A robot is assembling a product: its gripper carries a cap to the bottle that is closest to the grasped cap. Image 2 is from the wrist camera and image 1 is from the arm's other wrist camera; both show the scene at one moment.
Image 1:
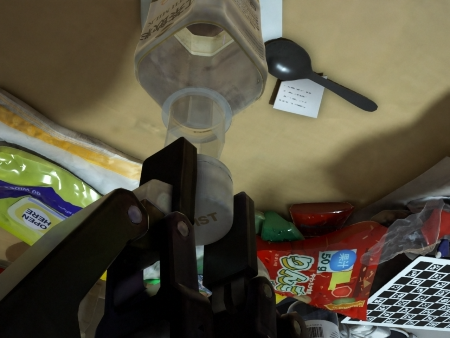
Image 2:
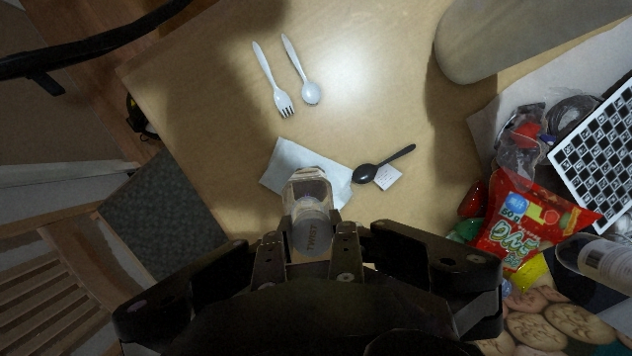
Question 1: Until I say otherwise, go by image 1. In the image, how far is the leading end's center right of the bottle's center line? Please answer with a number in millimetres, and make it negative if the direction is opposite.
1

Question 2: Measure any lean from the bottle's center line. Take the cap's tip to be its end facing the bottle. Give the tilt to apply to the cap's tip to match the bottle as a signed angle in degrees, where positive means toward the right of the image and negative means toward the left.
+3.3°

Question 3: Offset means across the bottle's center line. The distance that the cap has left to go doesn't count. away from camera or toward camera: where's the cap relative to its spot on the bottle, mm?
away from camera, 5 mm

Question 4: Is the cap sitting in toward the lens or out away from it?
out

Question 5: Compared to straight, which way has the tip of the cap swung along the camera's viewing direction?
Away from the camera
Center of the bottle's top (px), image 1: (193, 145)
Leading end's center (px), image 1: (194, 183)
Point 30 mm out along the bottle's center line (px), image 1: (188, 197)
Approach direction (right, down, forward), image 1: [0.01, -0.70, 0.71]
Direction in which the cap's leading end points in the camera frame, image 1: [-0.05, -0.67, 0.74]
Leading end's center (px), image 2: (312, 228)
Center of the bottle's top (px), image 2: (306, 219)
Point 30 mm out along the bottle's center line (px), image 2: (305, 232)
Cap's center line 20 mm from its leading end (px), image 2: (312, 237)
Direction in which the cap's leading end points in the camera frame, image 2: [-0.01, -0.07, 1.00]
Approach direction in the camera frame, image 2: [-0.02, -0.14, 0.99]
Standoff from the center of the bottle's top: 17 mm
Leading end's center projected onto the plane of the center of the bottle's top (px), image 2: (312, 221)
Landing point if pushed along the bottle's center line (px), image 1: (196, 154)

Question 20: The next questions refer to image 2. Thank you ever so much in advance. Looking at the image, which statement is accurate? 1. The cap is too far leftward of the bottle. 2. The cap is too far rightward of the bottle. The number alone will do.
2

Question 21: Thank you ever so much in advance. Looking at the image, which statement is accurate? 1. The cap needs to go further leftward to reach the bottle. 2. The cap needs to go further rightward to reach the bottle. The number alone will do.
1
